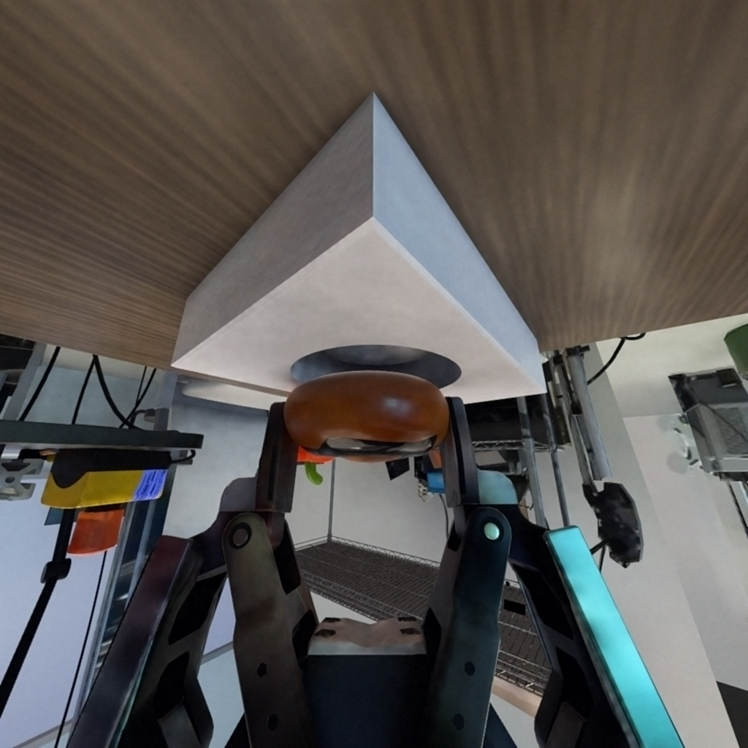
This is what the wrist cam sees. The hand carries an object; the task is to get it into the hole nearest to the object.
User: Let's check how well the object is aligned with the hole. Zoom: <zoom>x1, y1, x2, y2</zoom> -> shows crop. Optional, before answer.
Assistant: <zoom>270, 290, 620, 640</zoom>
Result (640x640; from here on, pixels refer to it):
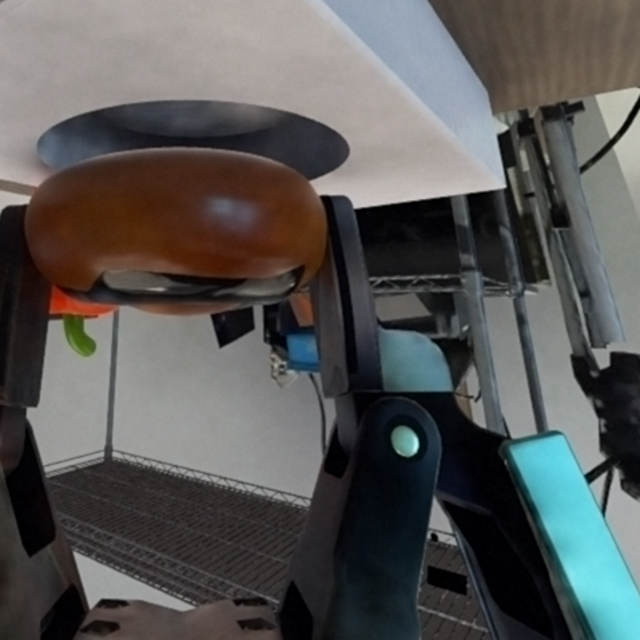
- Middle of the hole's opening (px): [192, 162]
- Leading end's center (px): [175, 178]
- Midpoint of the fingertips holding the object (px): [177, 196]
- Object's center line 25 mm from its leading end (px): [178, 293]
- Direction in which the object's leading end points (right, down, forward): [-0.03, -0.96, 0.29]
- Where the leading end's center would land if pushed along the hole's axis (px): [175, 169]
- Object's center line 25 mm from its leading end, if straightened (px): [174, 293]
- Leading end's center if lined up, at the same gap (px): [192, 172]
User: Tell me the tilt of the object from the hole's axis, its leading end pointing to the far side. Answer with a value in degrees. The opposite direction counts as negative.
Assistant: -1.3
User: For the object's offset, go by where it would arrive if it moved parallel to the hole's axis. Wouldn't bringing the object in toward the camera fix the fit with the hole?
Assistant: Yes
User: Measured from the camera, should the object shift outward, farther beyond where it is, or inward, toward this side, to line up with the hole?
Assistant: Inward
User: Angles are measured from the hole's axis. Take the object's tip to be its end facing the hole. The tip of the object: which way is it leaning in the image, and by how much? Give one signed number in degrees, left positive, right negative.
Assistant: 1.8°
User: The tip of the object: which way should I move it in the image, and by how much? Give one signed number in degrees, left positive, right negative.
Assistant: -1.8°
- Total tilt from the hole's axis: 2.2°
